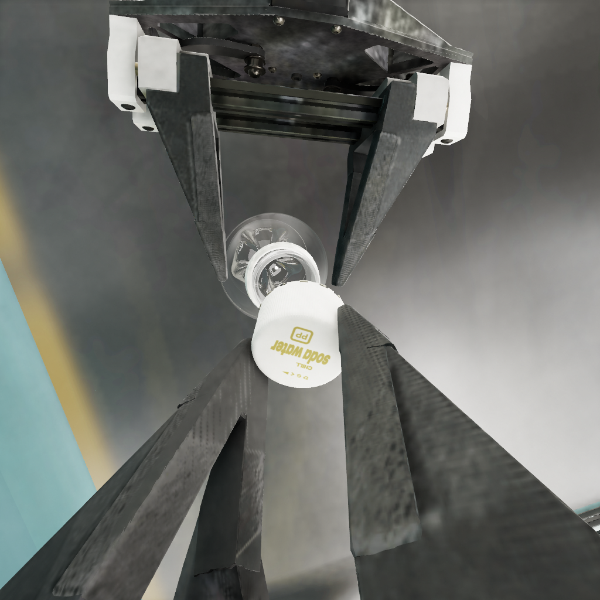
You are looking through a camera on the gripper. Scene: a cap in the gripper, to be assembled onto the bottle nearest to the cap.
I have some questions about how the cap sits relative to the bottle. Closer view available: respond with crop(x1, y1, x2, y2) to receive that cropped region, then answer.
crop(180, 200, 400, 420)
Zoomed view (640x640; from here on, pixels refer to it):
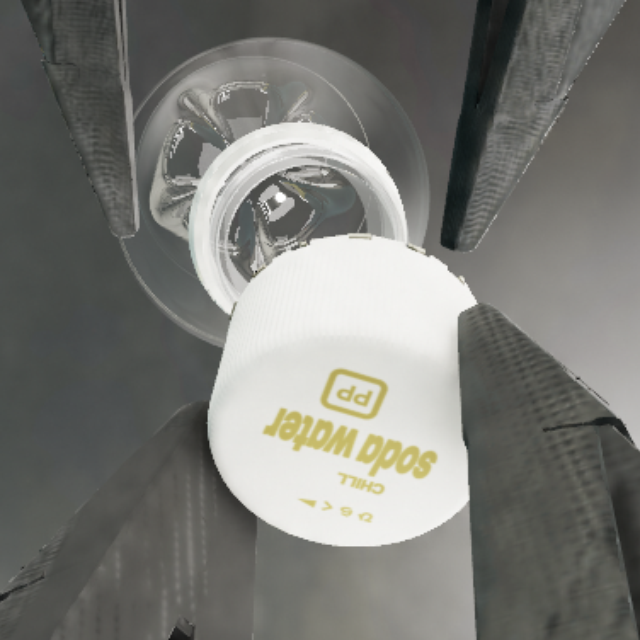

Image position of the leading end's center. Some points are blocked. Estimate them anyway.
(358, 345)

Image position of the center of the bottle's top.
(311, 250)

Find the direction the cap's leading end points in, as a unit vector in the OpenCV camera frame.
[0.07, -0.54, 0.84]

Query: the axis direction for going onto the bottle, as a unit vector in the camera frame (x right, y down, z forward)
[-0.13, -0.16, 0.98]

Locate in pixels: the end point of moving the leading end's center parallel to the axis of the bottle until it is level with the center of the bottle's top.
(344, 323)

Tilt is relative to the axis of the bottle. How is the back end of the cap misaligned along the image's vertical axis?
Tilted down

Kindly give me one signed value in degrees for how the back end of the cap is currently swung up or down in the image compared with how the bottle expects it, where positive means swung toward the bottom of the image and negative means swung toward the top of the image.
+24°

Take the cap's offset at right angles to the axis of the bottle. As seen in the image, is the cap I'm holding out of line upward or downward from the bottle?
downward

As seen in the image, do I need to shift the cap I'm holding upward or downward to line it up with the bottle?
upward

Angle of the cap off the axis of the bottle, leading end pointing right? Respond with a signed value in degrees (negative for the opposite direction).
+11

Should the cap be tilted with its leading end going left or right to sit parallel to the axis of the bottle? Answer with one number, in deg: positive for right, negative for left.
-11

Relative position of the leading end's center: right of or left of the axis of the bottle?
Right

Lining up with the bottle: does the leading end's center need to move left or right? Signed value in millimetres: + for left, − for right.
+4
